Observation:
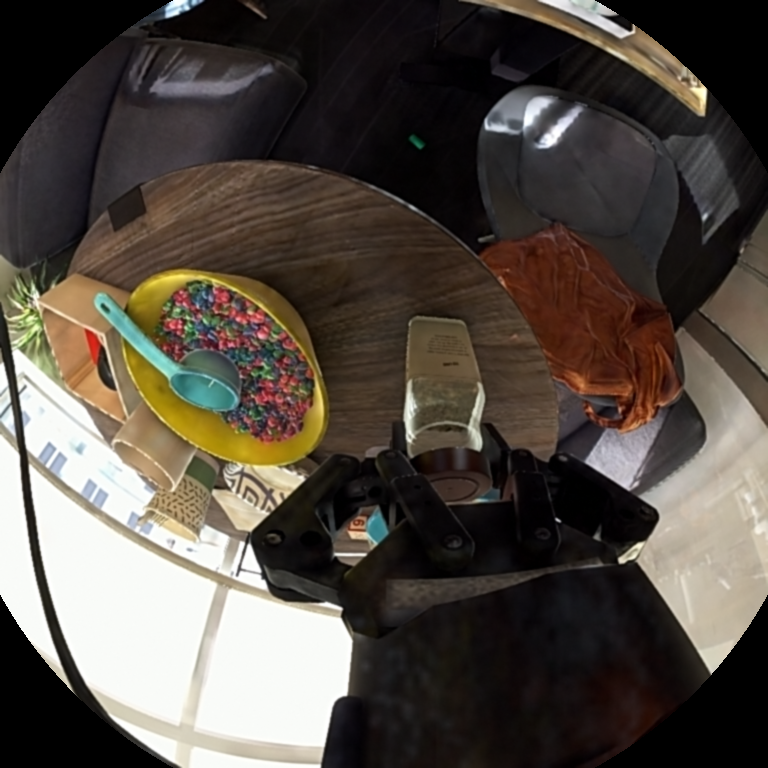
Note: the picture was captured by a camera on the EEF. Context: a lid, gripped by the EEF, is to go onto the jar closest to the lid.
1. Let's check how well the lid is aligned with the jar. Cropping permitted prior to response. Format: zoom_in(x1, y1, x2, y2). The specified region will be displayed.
zoom_in(380, 390, 540, 550)
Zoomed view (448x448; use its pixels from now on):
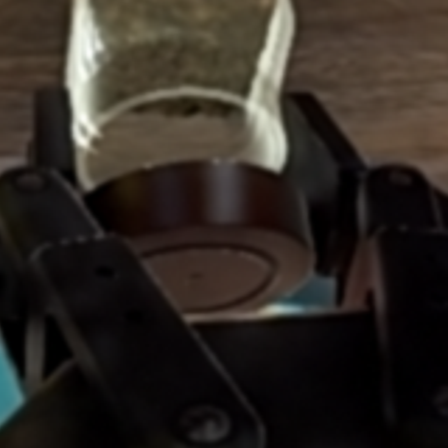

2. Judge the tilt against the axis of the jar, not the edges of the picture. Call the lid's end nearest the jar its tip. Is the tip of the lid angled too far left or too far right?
Too far left

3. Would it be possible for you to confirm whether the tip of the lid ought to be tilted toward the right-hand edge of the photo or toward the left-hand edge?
It ought to be tilted toward the right-hand edge.

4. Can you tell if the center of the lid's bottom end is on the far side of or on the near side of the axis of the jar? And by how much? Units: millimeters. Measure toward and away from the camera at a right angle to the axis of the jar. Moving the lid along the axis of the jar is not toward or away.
10.1 mm to the far side

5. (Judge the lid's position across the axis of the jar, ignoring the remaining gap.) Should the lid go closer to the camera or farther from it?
Closer

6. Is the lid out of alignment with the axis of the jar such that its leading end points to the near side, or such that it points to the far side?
Near side

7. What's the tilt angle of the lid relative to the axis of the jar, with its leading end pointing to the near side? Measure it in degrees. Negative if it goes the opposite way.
6

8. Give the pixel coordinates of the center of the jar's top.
x=181, y=161

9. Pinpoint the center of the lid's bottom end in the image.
x=186, y=222

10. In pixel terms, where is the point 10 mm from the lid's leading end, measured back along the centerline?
x=190, y=271

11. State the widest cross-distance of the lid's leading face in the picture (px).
240

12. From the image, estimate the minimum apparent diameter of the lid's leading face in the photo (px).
110

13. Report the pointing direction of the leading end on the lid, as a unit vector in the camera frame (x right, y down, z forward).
[0.04, -0.71, 0.70]

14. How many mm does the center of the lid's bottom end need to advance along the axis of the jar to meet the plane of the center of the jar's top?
6.5 mm

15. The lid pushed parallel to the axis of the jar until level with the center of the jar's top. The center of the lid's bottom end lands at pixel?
x=184, y=193

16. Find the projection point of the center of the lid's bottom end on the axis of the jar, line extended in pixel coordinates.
x=182, y=190
